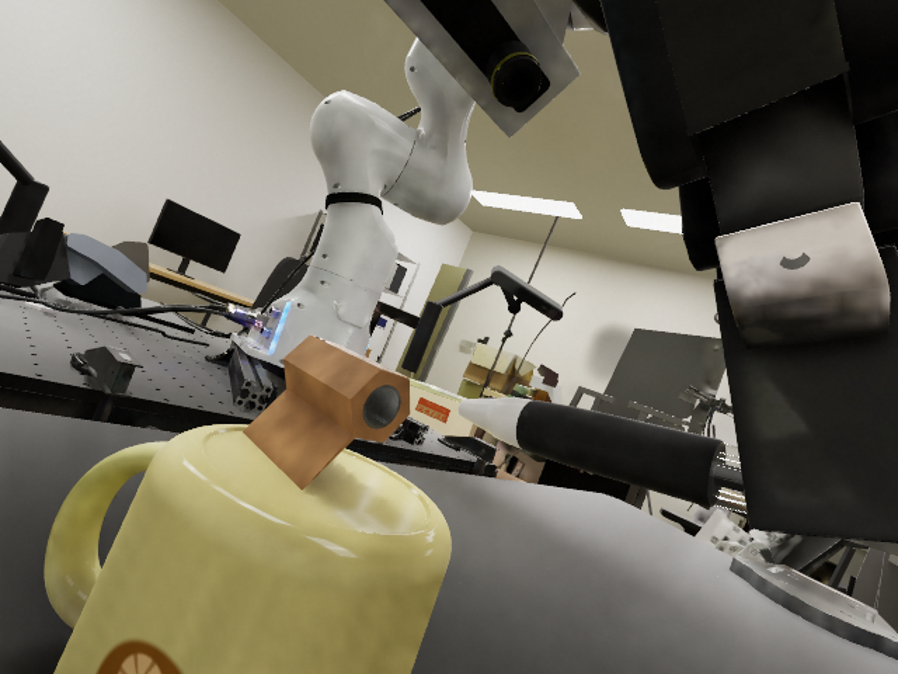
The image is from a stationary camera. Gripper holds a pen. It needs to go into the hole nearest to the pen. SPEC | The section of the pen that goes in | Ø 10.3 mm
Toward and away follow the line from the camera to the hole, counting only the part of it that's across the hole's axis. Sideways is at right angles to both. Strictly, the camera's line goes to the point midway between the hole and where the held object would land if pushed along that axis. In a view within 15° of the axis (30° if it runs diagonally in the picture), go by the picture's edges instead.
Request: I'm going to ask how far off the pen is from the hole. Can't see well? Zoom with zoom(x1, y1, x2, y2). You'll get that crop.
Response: zoom(320, 230, 630, 540)
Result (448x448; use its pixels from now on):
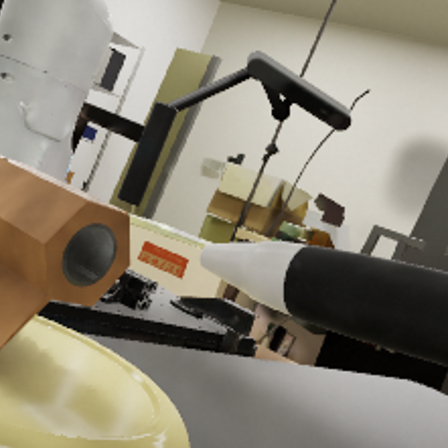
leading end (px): [206, 255]
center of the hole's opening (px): [90, 255]
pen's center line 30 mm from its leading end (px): [377, 300]
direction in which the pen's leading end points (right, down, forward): [-0.73, -0.09, 0.68]
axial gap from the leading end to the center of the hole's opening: 29.6 mm
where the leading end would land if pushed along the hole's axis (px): [98, 203]

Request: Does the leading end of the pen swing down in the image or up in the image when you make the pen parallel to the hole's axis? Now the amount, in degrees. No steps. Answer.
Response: up, 8.5 degrees
